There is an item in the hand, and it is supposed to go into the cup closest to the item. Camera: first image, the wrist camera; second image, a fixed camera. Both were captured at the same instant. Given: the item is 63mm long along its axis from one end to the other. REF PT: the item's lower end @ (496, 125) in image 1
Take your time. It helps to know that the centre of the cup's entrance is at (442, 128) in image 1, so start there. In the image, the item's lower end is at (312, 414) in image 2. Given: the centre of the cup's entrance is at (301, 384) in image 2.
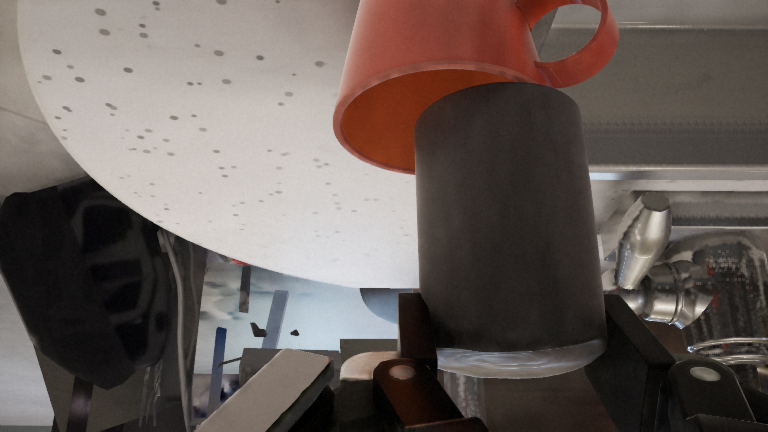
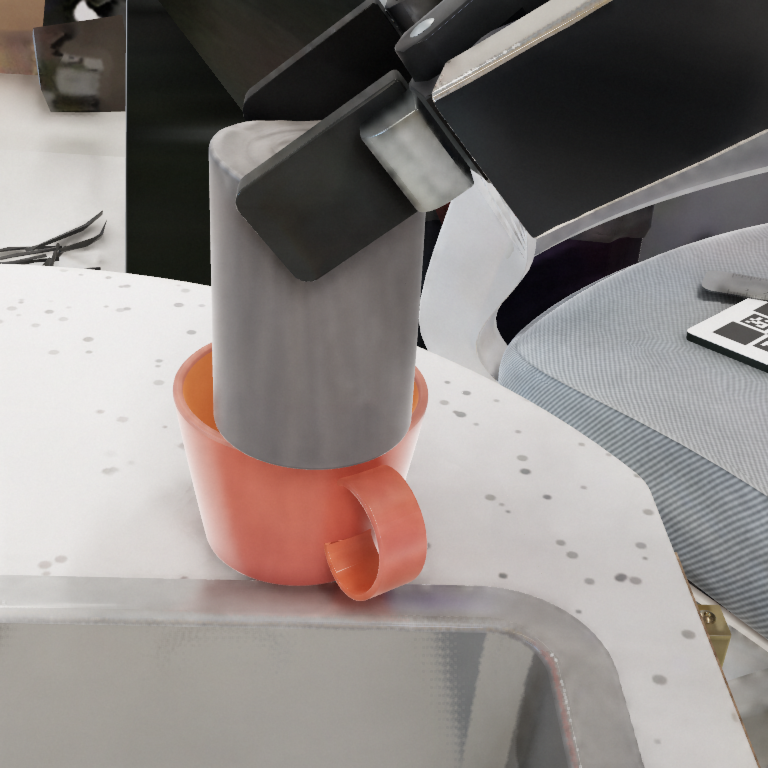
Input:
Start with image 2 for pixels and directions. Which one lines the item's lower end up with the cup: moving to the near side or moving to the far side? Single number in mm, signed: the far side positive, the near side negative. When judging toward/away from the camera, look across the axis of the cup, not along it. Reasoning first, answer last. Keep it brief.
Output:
Image 2: leading end at (312, 414), cup at (301, 384)
Image 1: leading end at (496, 125), cup at (442, 128)
Let g be the gap along the axis, d the offset away from image 2's camera, and s the offset to the right in image 2
s ≈ 2.7 mm
In image 2 it looks -6.7 mm out along the axis: 0.86 g + 0.51 d = -6.7
In image 1 it looks 14.1 mm across the axis (right is positive): -0.99 d + 0.11 s = 14.1
Solving: g = 0.5 mm, d = -13.9 mm
=> 13.9
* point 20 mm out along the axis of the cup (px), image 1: (444, 197)
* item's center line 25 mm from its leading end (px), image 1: (503, 214)
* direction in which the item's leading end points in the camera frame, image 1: [-0.01, -0.93, 0.38]
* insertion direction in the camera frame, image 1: [0.00, -0.92, 0.38]
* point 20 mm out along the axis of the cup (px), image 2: (304, 306)
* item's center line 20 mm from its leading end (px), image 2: (315, 335)
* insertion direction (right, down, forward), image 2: [-0.06, 0.86, 0.51]
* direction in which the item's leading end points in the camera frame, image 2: [-0.05, 0.85, 0.52]
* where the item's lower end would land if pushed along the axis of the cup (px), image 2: (312, 416)
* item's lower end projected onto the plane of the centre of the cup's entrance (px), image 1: (496, 124)

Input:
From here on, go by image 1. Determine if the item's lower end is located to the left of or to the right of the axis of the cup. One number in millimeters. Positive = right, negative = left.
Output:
14.1

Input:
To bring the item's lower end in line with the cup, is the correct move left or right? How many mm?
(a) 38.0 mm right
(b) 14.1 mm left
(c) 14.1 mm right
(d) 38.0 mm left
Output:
b

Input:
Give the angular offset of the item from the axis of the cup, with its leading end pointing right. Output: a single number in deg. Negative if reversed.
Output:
-1
